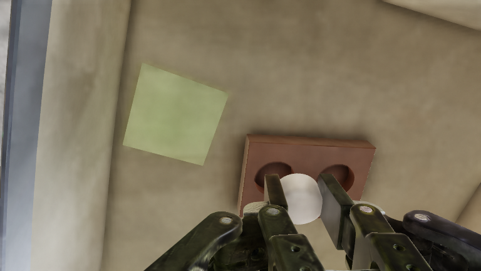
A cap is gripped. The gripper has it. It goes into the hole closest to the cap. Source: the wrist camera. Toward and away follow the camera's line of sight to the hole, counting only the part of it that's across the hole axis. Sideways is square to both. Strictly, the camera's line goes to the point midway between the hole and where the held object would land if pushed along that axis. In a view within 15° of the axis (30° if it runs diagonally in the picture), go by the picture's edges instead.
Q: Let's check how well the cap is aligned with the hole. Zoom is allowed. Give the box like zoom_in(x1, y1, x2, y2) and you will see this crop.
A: zoom_in(240, 100, 350, 210)
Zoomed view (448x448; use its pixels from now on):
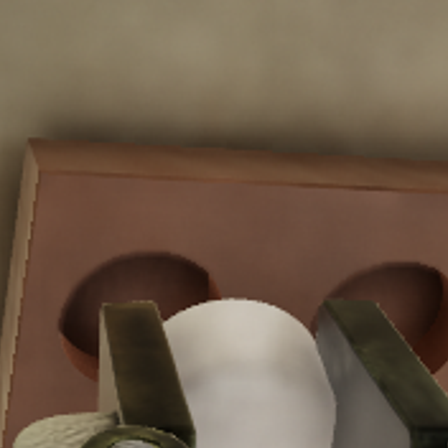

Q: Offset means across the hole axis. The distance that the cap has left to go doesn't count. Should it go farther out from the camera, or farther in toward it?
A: Farther out from the camera, 5.8 mm.

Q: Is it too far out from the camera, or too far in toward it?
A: Too far in toward the camera, 5.8 mm.

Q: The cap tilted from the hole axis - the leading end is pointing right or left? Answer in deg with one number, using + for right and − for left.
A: 8

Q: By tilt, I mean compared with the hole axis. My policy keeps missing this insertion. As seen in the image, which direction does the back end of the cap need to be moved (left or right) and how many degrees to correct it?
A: Right, 8 degrees
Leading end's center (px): (228, 372)
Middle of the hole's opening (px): (142, 322)
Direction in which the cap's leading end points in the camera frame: [0.01, -0.45, 0.89]
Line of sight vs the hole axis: 34°
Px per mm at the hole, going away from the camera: 5.4

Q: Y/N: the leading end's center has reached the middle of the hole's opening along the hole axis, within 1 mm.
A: No
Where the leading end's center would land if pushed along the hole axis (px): (176, 271)
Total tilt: 8°
